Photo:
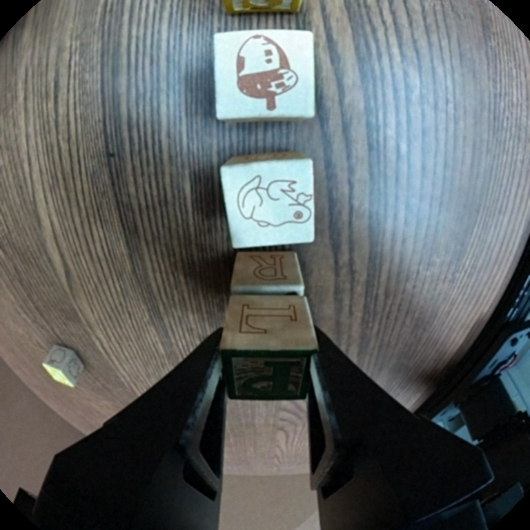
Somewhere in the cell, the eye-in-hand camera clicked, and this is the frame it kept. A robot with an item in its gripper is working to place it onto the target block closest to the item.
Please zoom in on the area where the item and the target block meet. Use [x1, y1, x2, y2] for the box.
[170, 250, 320, 400]
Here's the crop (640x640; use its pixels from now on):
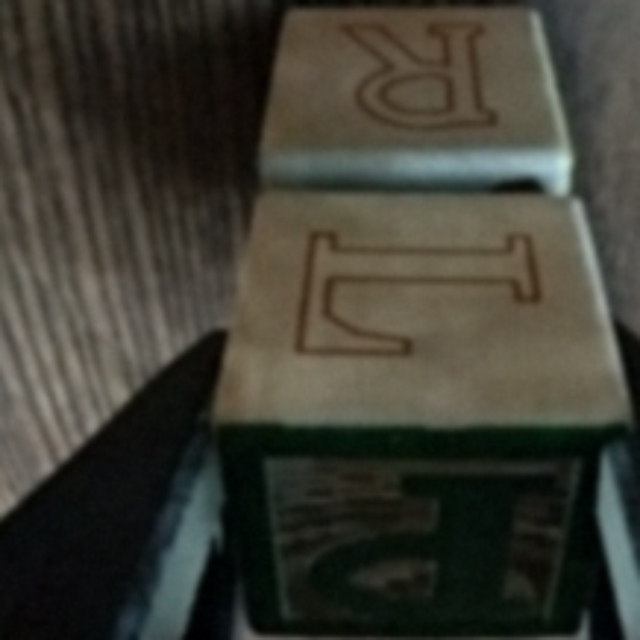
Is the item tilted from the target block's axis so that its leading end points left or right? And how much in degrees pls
0°
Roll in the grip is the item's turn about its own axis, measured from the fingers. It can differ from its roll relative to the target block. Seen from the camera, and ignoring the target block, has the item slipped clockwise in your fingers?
Yes
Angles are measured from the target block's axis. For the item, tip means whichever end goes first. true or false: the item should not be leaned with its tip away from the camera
true
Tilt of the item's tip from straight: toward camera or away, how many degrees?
Away, 5°
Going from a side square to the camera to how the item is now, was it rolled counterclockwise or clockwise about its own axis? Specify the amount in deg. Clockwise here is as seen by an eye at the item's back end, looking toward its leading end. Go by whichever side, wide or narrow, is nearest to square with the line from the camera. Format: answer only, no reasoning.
2° clockwise
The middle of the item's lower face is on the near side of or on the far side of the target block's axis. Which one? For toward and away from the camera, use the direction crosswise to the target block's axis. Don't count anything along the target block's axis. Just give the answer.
Far side
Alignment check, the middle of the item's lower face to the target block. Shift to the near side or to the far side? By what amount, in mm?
1.8 mm to the near side
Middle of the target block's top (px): (414, 275)
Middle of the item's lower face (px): (416, 311)
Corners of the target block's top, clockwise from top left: (253, 158), (575, 156), (548, 369), (279, 371)
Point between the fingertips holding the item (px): (415, 403)
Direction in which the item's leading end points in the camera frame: [0.00, -0.45, 0.89]
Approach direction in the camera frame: [0.00, -0.53, 0.85]
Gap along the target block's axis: 3.2 mm
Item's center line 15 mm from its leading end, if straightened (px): (418, 429)
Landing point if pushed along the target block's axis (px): (416, 288)
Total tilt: 5°
